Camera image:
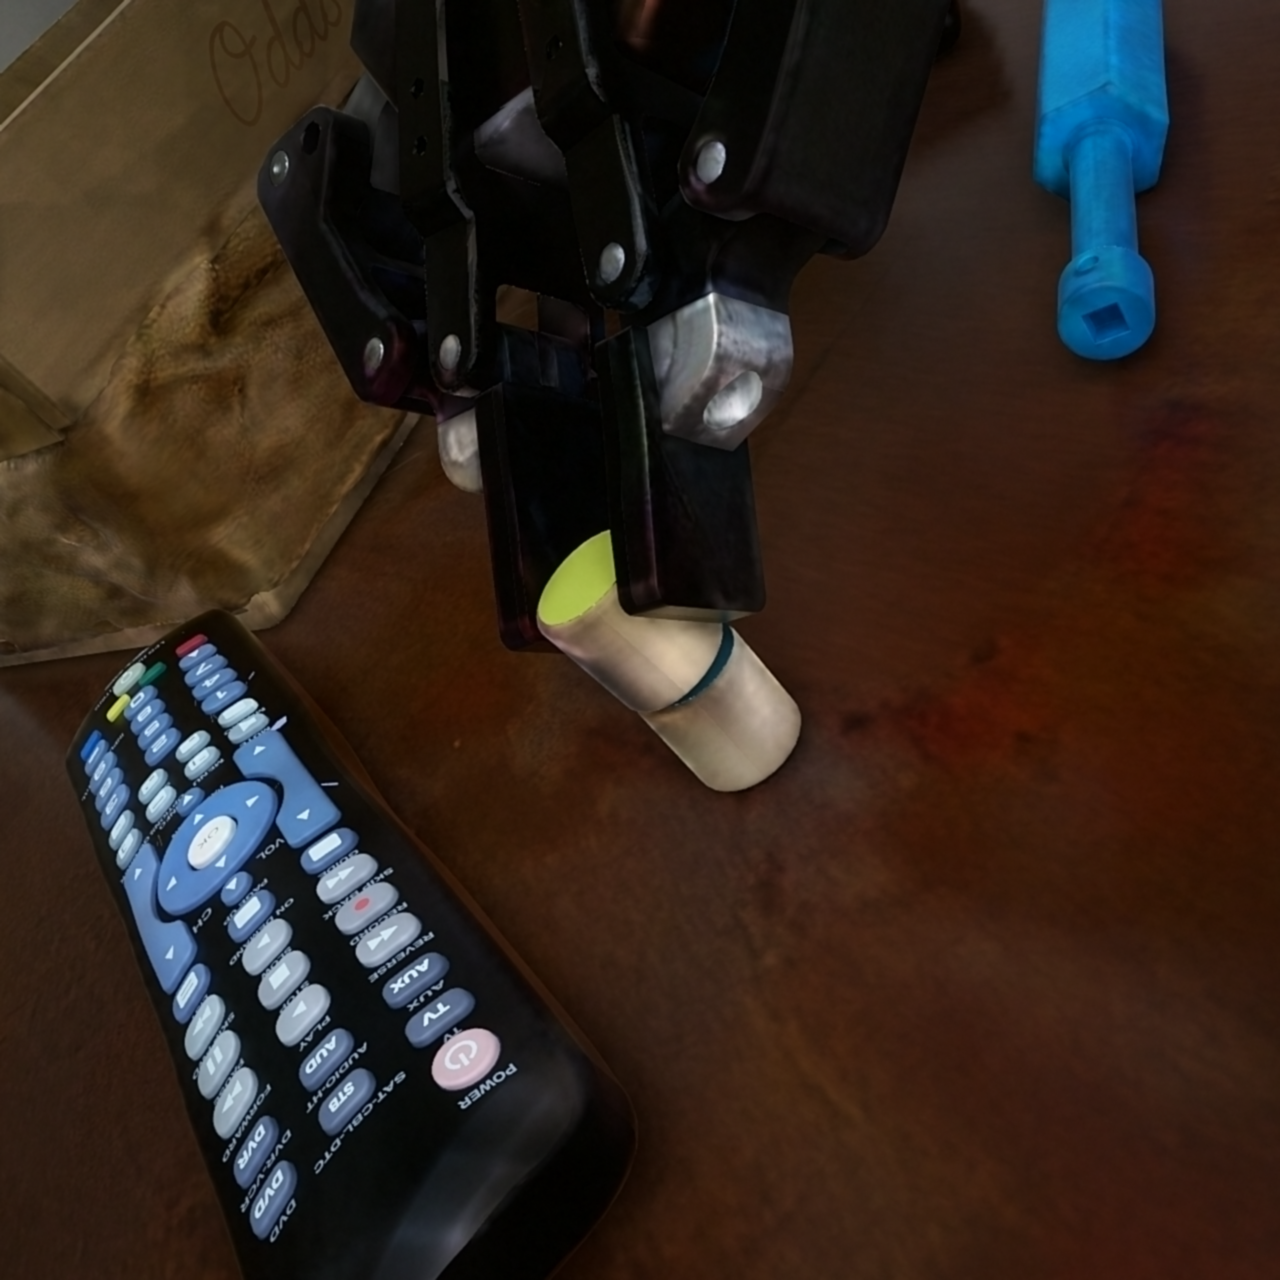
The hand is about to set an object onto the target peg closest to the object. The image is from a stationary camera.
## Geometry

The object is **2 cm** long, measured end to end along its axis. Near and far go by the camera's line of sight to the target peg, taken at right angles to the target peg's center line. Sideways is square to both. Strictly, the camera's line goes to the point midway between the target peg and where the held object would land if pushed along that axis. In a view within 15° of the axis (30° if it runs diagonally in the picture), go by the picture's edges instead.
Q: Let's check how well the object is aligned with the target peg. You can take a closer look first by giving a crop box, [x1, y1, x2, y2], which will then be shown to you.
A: [500, 490, 790, 780]
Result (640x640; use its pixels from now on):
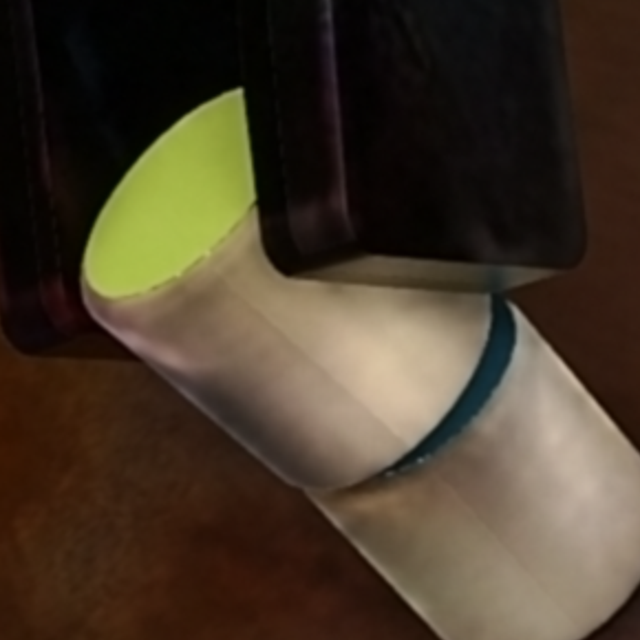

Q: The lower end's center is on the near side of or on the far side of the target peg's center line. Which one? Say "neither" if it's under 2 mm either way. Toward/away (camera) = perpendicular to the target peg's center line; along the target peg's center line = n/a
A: neither

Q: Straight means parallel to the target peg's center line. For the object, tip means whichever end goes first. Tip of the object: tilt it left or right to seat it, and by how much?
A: Left by 5°

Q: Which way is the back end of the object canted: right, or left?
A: It's canted left.

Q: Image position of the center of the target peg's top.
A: x=399, y=388

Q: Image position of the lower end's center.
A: x=384, y=376

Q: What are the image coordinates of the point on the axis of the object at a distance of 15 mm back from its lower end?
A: x=230, y=237

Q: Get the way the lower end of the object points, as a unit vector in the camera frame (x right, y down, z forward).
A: [0.65, 0.58, 0.49]

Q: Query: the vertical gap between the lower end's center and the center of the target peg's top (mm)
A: 1.7 mm

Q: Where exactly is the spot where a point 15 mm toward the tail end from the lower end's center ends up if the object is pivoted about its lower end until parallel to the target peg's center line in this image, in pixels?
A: x=249, y=225

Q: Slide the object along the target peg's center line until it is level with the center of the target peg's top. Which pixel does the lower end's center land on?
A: x=399, y=393
